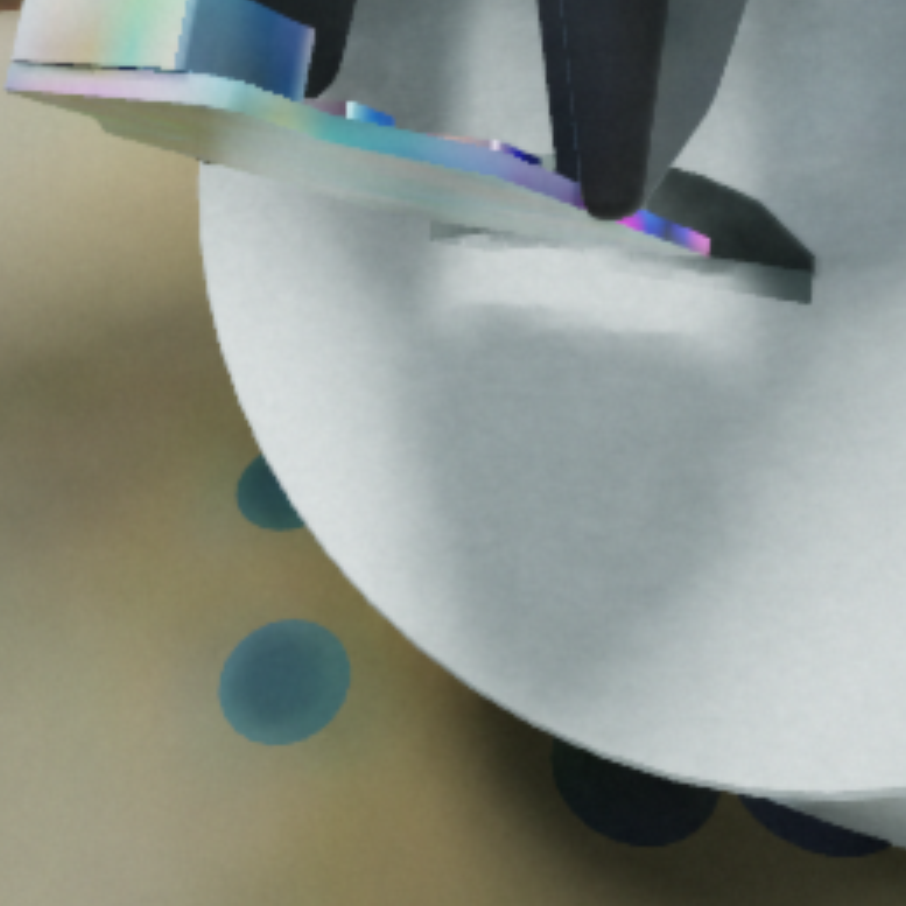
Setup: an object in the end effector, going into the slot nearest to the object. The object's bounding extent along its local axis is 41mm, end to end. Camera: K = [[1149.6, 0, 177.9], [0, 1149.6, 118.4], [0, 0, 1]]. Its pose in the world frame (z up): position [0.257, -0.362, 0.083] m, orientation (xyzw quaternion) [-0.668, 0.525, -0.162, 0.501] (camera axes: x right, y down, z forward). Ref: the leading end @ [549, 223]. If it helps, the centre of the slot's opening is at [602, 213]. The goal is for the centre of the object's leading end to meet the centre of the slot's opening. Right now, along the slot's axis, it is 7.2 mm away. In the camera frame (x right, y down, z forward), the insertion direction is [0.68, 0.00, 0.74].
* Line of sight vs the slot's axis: 23°
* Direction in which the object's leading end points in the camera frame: [0.64, 0.20, 0.74]
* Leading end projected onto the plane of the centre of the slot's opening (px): [597, 216]
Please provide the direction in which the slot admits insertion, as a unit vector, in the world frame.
[0.81, -0.22, -0.54]
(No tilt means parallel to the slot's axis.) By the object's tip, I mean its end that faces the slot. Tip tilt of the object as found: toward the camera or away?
As found, the tip is tilted 4° away from the camera.
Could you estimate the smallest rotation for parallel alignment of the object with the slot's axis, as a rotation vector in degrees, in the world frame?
[-3, -11, 0]
